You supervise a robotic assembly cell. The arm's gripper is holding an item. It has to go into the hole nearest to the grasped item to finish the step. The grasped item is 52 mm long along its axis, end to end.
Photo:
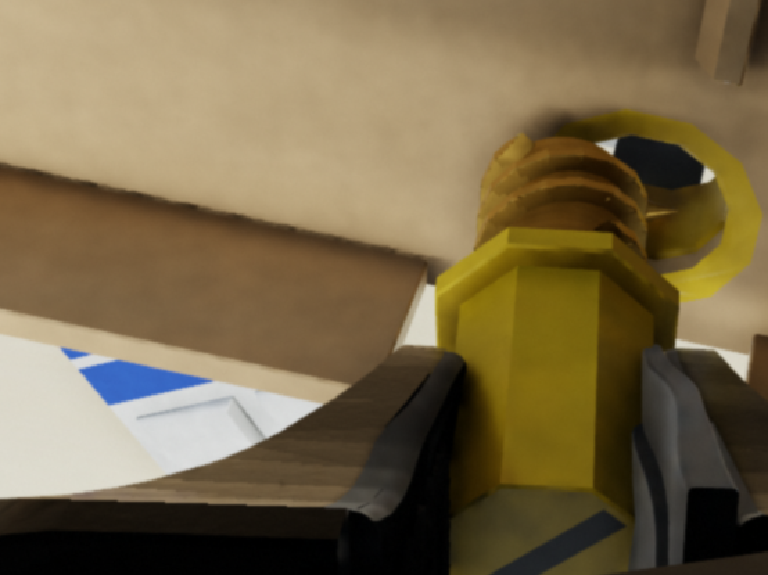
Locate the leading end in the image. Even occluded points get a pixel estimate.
(564, 186)

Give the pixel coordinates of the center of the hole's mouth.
(641, 213)

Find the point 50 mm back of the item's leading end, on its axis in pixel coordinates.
(545, 538)

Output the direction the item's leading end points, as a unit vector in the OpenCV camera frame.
[-0.02, -0.74, 0.67]

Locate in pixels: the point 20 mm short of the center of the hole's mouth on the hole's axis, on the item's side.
(611, 328)

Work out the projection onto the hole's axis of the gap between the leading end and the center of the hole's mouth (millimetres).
3.7 mm

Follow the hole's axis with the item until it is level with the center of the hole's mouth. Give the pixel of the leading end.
(570, 166)

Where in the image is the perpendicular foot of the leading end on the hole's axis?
(635, 233)

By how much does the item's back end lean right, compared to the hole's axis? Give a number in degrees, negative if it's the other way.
9

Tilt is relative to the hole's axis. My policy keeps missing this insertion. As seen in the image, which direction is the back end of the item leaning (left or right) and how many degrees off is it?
Right, 9 degrees

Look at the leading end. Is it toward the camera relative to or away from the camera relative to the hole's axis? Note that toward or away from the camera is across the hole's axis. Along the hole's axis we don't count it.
Toward

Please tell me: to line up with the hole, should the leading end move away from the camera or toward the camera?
Away

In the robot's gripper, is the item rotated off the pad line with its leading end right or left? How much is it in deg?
Right, 1°

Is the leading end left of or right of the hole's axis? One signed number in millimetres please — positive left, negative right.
9.0

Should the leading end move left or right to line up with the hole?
Right
